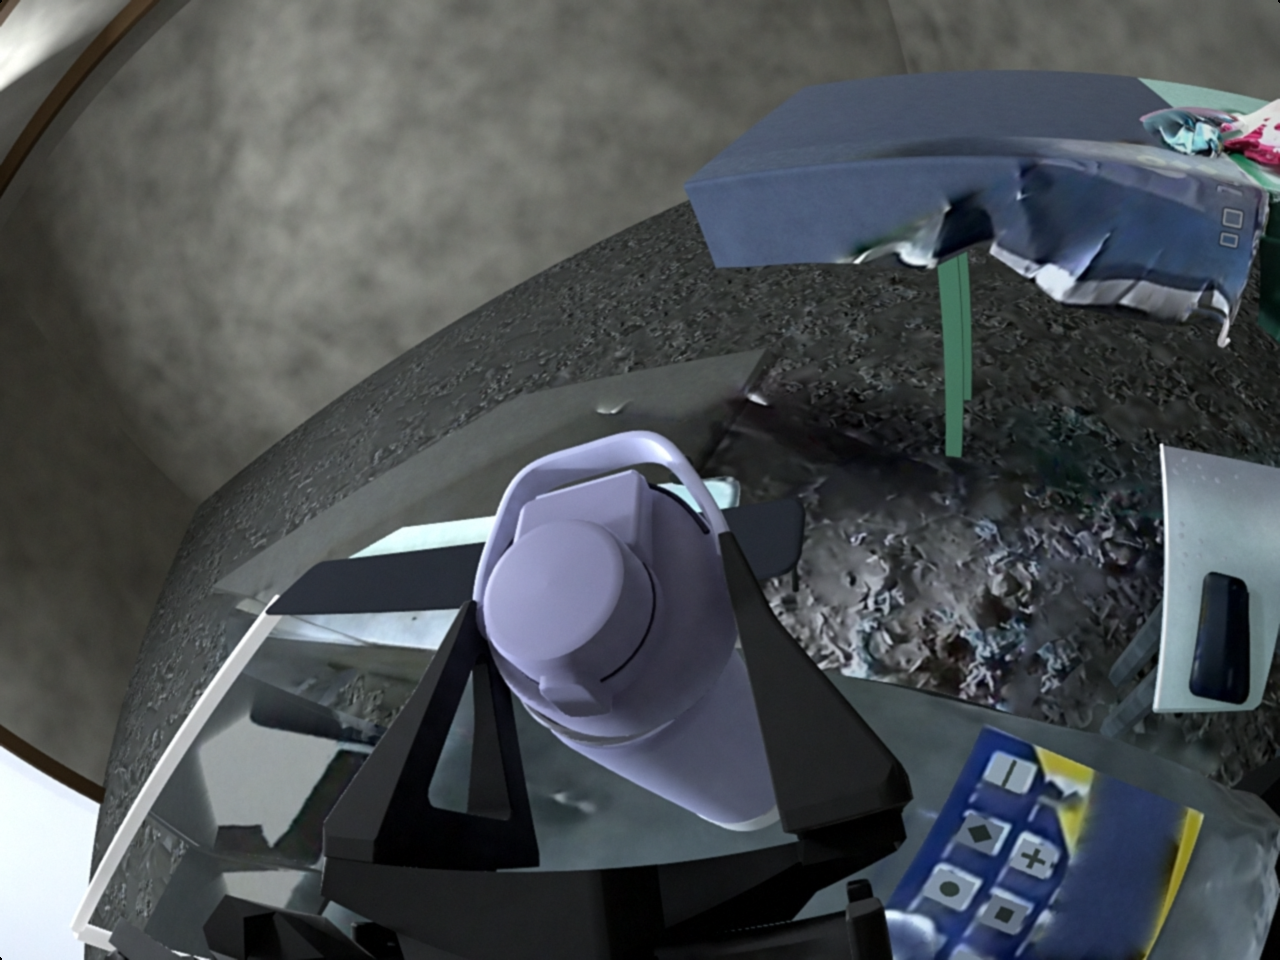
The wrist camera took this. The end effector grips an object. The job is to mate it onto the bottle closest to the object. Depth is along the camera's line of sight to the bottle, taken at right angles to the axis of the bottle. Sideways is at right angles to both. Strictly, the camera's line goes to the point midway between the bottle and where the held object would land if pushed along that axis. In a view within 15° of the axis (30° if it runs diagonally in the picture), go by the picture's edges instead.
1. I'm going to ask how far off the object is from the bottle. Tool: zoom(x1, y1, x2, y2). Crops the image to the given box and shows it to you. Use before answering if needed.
zoom(370, 390, 860, 880)
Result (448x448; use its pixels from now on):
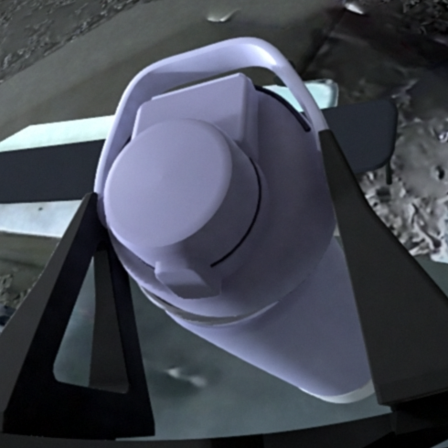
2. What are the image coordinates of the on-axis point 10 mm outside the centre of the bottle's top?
(196, 211)
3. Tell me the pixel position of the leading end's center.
(231, 210)
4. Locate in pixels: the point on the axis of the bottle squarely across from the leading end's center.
(201, 217)
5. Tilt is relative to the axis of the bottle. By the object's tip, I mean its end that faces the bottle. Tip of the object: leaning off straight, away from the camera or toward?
Away
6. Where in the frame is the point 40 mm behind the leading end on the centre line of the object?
(173, 148)
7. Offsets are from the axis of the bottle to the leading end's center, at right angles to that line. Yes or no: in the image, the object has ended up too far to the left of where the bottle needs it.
No
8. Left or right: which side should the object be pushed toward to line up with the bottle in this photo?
left
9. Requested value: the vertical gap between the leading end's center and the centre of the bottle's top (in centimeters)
0.6 cm
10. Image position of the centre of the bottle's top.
(209, 225)
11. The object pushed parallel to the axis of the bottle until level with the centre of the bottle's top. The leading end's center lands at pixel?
(238, 218)
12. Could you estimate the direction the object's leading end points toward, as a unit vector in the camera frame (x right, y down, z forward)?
[0.35, 0.59, 0.73]
